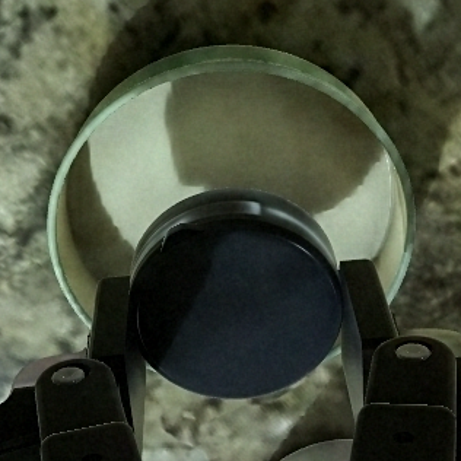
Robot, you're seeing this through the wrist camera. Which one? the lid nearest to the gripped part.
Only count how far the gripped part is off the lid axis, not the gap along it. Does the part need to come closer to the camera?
Yes.
